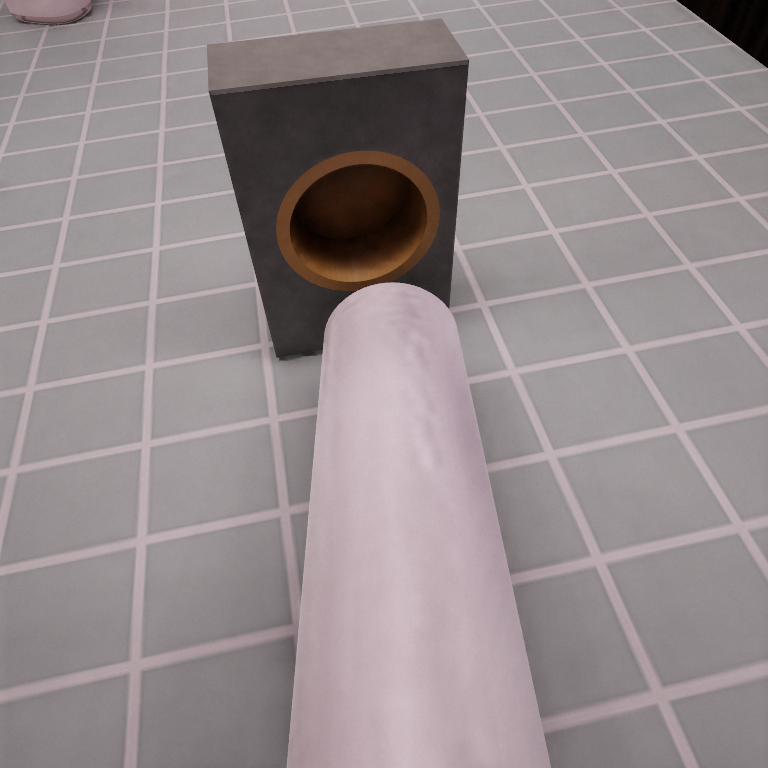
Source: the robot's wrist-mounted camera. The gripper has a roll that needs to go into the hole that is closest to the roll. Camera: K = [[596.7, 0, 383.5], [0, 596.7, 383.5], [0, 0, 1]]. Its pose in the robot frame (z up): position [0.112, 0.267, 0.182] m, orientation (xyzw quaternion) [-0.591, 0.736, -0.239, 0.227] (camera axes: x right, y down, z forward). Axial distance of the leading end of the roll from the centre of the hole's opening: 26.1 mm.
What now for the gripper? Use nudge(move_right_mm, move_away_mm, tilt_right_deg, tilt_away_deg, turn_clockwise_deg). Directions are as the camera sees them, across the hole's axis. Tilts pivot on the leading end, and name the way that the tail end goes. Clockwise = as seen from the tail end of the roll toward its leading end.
nudge(0.2, -28.1, 7, 13, 0)

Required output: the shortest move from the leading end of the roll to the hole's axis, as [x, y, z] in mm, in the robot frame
[0.0, 4.0, 27.9]

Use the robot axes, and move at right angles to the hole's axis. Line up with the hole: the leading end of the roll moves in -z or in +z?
+z

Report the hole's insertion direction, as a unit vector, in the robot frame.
[1.00, 0.00, 0.00]

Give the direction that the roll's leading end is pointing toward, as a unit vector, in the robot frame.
[0.97, -0.16, -0.20]

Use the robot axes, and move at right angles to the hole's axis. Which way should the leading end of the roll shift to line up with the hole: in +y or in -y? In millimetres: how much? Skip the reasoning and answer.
4.0 mm +y
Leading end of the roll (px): [390, 338]
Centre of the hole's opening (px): [359, 228]
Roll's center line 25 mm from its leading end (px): [393, 384]
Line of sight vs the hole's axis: 37 deg
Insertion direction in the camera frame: [-0.20, -0.76, 0.62]
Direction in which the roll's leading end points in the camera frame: [-0.03, -0.64, 0.77]
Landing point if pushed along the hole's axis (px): [376, 288]
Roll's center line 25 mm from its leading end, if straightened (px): [406, 394]
